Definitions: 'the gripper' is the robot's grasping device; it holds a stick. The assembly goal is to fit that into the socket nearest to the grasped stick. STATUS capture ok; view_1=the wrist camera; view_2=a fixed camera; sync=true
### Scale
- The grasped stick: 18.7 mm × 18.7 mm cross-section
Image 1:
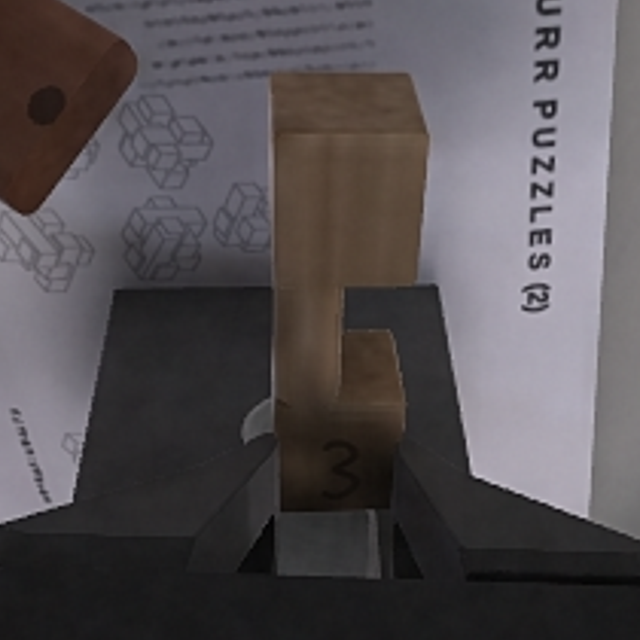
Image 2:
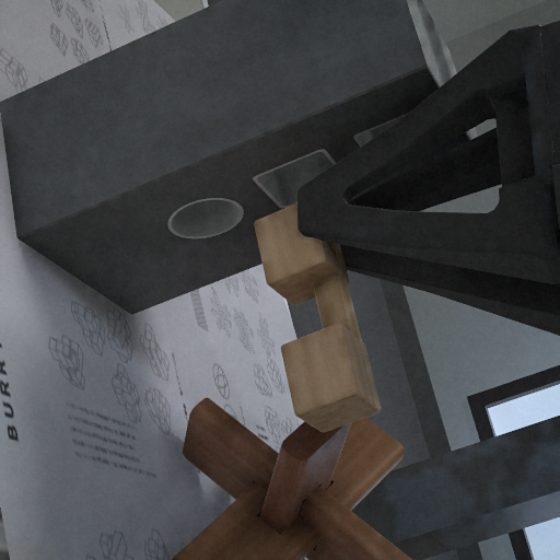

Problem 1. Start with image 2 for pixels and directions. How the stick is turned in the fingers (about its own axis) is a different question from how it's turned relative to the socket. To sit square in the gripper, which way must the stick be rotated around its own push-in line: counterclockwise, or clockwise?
It must be rotated clockwise, by 6 degrees.
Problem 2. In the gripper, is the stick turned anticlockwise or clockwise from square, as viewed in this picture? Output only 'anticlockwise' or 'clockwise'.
anticlockwise
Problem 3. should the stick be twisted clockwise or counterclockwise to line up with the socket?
clockwise
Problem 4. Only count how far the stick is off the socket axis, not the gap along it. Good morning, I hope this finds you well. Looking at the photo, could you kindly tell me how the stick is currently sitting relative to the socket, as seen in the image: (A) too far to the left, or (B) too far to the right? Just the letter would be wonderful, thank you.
A
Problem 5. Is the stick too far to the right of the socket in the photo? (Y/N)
N
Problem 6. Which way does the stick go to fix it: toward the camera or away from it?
Away from the camera, 3 mm.
